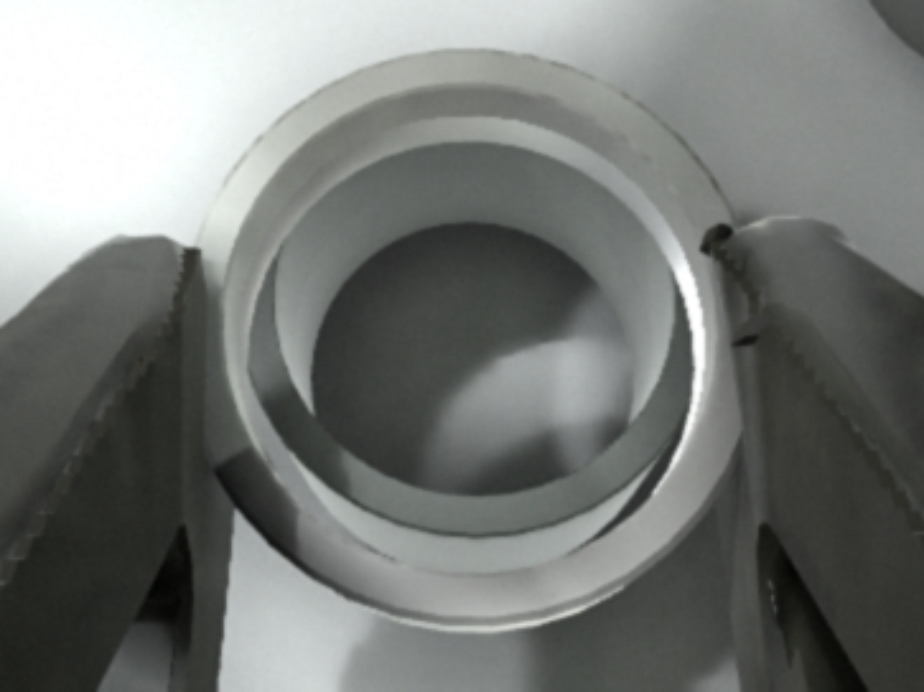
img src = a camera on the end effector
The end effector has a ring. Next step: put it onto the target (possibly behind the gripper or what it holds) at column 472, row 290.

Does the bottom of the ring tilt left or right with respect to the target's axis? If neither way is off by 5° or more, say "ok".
ok
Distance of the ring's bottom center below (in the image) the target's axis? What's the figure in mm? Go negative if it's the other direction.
+4.8
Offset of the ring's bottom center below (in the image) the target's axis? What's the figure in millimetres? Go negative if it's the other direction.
+4.8
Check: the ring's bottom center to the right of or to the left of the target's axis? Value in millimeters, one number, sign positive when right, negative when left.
-0.3
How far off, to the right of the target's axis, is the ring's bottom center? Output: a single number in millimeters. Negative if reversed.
-0.3
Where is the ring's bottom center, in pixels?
(468, 351)
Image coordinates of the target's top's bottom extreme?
(479, 539)
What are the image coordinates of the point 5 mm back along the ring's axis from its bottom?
(467, 329)
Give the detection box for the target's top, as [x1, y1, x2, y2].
[234, 73, 713, 537]
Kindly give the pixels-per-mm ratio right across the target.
18.4
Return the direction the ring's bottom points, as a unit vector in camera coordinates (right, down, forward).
[0.07, 0.37, 0.92]
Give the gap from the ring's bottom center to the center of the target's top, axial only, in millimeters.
6.2 mm
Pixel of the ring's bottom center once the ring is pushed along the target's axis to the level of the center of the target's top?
(468, 378)
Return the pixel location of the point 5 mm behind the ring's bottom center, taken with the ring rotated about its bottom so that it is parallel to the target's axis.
(468, 326)
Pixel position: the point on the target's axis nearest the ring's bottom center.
(473, 257)
